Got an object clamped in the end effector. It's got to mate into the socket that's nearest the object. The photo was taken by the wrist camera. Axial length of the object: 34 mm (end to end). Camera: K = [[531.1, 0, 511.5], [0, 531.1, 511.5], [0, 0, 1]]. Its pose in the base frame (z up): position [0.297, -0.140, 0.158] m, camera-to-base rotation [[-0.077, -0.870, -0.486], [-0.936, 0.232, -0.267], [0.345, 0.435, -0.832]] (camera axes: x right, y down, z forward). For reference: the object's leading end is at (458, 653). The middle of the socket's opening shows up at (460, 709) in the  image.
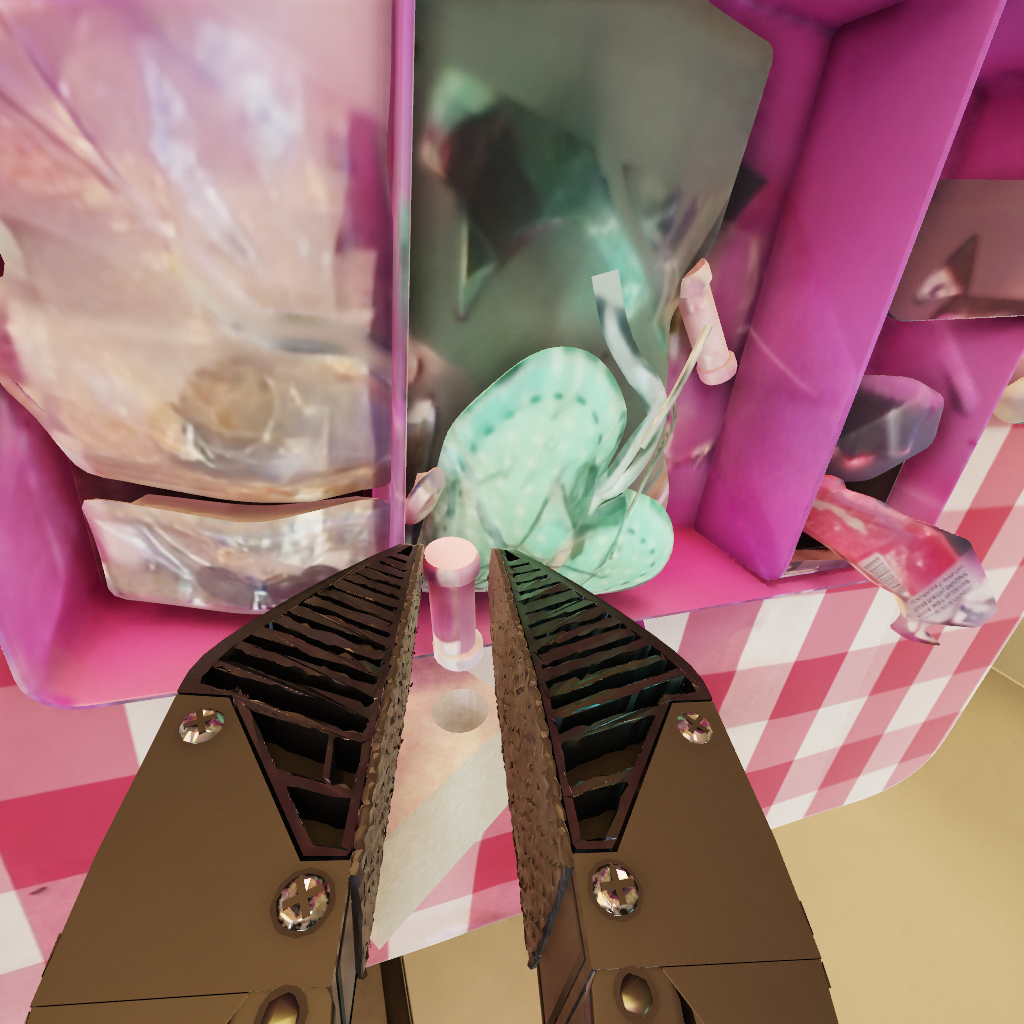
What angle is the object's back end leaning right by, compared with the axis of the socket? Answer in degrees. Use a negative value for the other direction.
1
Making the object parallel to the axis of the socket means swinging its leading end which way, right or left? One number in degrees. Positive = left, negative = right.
-1
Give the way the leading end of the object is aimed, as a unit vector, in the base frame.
[-0.99, 0.09, -0.13]
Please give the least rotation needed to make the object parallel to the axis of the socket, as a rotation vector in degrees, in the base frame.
[1, 8, -1]
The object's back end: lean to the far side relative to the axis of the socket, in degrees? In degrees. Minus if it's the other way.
-8
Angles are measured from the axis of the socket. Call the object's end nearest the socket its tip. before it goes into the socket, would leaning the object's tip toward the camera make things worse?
no
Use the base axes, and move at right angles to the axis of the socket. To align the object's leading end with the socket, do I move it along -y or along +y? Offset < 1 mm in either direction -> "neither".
neither
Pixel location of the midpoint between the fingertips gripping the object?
(456, 559)
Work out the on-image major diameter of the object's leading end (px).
49 px
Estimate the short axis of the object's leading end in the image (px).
38 px
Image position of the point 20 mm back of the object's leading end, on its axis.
(458, 596)
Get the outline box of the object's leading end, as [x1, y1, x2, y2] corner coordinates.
[433, 635, 482, 673]
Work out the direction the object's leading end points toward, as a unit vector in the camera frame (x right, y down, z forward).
[-0.05, 0.82, 0.57]
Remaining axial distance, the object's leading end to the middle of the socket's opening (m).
0.019 m
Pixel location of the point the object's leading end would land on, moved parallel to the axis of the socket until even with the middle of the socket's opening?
(460, 708)
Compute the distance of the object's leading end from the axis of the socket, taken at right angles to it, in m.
0.000 m
